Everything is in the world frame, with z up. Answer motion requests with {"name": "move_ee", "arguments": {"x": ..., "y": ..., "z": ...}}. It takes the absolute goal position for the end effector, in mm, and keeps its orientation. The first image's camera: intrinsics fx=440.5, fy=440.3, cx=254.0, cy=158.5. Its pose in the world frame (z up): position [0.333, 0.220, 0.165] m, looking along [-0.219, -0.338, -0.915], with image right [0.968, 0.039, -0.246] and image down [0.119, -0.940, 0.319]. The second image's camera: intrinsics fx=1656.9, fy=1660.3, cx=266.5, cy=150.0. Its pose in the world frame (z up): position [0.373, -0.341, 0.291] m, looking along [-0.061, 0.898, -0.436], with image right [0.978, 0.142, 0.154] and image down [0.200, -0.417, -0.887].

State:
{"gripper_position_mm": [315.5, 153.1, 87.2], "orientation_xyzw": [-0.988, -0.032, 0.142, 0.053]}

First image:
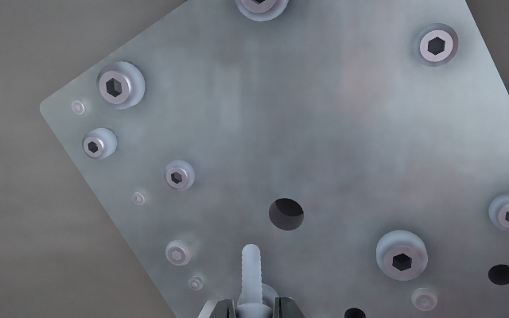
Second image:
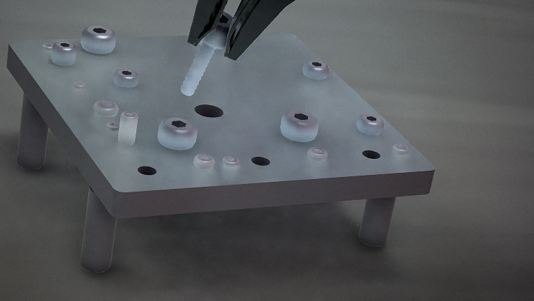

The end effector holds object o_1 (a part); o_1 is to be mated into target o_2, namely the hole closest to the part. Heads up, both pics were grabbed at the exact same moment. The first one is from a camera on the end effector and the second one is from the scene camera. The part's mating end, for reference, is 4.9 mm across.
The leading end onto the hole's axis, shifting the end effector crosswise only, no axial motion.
{"name": "move_ee", "arguments": {"x": 323.0, "y": 160.8, "z": 87.2}}
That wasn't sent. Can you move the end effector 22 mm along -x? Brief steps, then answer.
Now at [315.5, 153.1, 87.2]
Move by [-22.0, 0.0, 0.0]
x: 315.5 - 22.0 = 293.5
y: 153.1 + 0.0 = 153.1
z: 87.2 + 0.0 = 87.2
Answer: {"name": "move_ee", "arguments": {"x": 293.5, "y": 153.1, "z": 87.2}}
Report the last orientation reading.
[-0.988, -0.032, 0.142, 0.053]
